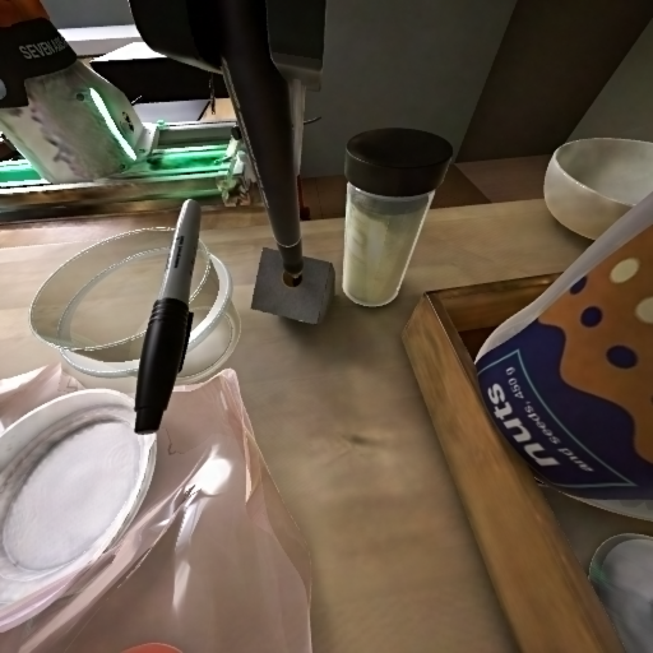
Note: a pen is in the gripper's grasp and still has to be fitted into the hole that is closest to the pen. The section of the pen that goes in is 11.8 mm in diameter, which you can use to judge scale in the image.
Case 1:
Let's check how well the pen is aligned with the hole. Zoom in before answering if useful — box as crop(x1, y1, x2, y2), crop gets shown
crop(230, 200, 360, 330)
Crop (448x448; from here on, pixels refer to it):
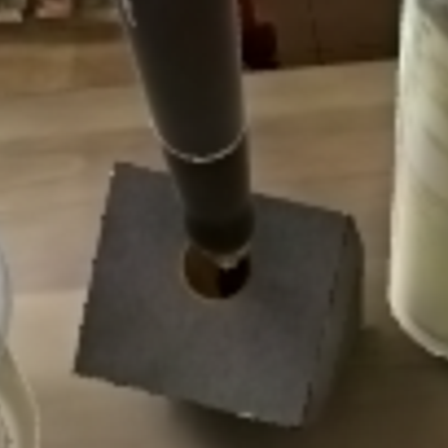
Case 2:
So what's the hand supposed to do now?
Swing the pen's tail end 9° left and 11° down in the image, pivoting on its leading end. Move the pen 0.002 m left and 0.001 m down in the image. Then slide it straight in.
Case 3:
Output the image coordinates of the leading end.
(228, 261)
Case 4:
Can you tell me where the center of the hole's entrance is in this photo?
(216, 266)
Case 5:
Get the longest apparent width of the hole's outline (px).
69 px
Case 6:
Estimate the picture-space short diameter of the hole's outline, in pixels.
66 px
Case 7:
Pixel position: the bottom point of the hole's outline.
(216, 300)
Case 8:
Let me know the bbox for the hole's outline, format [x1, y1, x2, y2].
[183, 231, 249, 300]
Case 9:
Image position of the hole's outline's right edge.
(249, 265)
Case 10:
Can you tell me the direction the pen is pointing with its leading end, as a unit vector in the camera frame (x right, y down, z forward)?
[-0.07, 0.11, 0.99]
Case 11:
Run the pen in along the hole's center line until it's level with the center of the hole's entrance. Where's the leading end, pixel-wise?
(228, 261)
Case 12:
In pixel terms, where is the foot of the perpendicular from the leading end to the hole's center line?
(215, 265)
